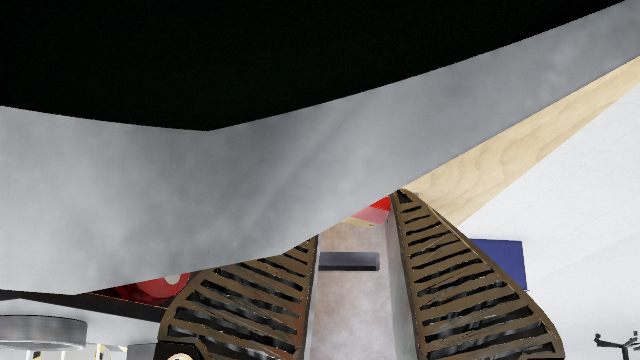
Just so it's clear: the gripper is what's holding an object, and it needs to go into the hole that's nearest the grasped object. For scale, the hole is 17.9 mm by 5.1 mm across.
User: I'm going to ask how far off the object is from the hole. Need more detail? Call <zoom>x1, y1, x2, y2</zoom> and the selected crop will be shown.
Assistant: <zoom>270, 120, 420, 270</zoom>
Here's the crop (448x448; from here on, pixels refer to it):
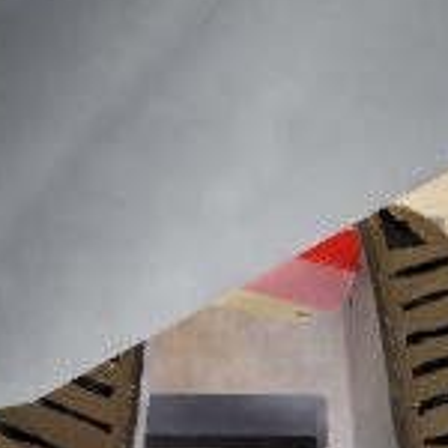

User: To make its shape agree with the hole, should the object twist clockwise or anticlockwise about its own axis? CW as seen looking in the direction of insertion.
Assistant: Anticlockwise

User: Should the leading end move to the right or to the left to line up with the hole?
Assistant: Left

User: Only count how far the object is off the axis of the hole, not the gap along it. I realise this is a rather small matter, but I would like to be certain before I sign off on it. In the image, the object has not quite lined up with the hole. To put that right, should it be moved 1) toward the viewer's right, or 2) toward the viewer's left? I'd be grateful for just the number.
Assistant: 2

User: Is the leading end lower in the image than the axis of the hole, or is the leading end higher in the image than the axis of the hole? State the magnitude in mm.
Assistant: 9 mm higher

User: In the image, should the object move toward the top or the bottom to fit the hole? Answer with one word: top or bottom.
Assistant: bottom

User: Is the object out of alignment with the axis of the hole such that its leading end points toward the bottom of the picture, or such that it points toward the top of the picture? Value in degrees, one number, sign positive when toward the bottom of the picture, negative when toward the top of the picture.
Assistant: -5
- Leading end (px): (238, 296)
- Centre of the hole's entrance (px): (226, 422)
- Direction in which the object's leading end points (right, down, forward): [-0.01, 0.24, 0.97]
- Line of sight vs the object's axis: 11°

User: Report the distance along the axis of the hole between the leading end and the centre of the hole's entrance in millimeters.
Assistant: Can't tell exactly from nearly end-on: probably 1 to 21 mm. A look from the side would help.
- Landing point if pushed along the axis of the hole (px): (236, 326)
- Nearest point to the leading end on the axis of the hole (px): (227, 396)
